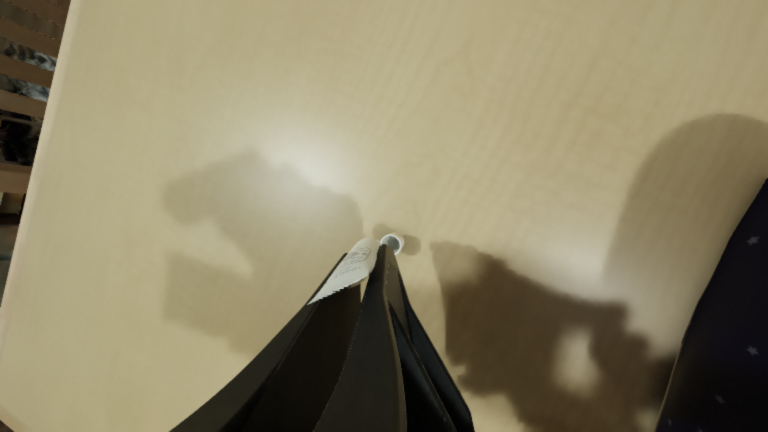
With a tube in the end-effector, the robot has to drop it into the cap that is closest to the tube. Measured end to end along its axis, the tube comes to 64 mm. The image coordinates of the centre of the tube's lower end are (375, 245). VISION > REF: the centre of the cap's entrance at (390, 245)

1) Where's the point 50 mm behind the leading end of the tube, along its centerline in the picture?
(348, 276)

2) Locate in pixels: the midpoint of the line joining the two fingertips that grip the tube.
(367, 251)

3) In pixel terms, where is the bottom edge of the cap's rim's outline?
(390, 254)

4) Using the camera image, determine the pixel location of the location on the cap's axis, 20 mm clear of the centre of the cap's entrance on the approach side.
(384, 250)

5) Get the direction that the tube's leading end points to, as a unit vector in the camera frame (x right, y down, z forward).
[0.19, -0.14, 0.97]

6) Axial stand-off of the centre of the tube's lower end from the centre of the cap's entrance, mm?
Can't tell exactly when looking along the axis: roughly 18 to 38 mm. A look from the side would settle it.

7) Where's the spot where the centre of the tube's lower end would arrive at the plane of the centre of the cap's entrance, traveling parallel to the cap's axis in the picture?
(386, 238)

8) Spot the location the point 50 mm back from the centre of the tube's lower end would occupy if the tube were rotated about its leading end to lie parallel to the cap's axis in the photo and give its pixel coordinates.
(345, 264)

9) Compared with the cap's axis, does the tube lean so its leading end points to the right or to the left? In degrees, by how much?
left, 1 degree

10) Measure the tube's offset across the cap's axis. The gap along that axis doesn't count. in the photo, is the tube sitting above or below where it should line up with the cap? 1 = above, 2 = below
1

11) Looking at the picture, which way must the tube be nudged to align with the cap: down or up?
Down

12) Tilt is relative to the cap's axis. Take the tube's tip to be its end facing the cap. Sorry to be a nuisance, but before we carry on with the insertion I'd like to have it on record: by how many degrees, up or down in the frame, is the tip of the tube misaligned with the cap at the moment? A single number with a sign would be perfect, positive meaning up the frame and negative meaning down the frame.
+6°

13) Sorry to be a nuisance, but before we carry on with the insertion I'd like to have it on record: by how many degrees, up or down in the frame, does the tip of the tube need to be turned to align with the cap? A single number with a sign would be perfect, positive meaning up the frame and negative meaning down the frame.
-6°

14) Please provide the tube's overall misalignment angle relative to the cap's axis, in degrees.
6 degrees
